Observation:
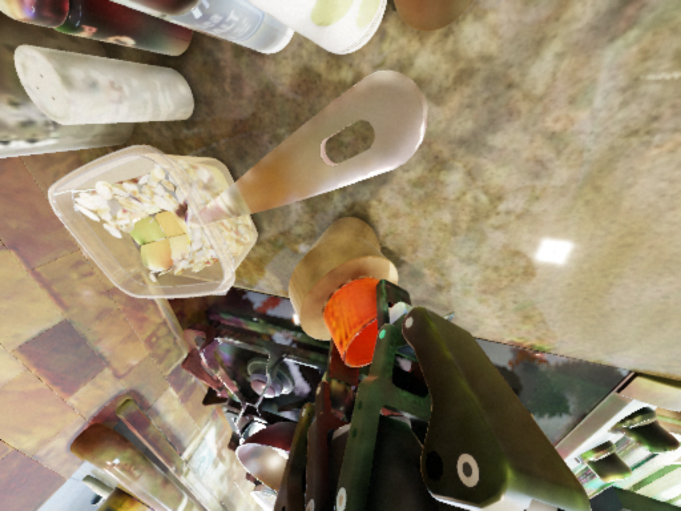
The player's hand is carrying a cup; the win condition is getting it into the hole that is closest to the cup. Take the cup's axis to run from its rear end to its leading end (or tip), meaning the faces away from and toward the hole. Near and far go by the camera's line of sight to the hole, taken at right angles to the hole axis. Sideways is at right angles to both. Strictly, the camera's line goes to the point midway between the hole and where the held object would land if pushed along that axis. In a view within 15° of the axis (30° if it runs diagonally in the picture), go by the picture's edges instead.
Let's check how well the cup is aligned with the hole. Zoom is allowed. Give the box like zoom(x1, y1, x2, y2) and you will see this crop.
zoom(280, 210, 420, 350)
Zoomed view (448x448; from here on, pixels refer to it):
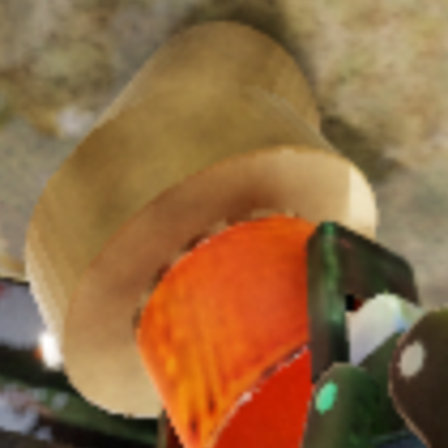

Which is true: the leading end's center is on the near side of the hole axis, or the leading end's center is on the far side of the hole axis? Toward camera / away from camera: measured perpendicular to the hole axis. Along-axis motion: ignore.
near side

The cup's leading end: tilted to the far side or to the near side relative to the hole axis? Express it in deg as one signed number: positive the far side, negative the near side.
-1

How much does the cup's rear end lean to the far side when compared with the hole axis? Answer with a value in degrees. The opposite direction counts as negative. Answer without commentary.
1

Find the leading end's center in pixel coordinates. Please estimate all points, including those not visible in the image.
(234, 296)

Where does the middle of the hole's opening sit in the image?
(232, 295)

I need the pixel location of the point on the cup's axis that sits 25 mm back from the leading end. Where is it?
(293, 380)

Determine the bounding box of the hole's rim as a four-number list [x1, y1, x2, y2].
[133, 209, 322, 371]

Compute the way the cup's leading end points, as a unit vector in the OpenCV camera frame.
[-0.45, -0.55, 0.70]

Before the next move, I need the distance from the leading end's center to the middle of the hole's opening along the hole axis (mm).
6.7 mm

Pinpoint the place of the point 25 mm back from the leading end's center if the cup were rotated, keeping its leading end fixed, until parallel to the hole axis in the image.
(292, 379)

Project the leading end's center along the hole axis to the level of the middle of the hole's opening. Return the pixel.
(220, 277)
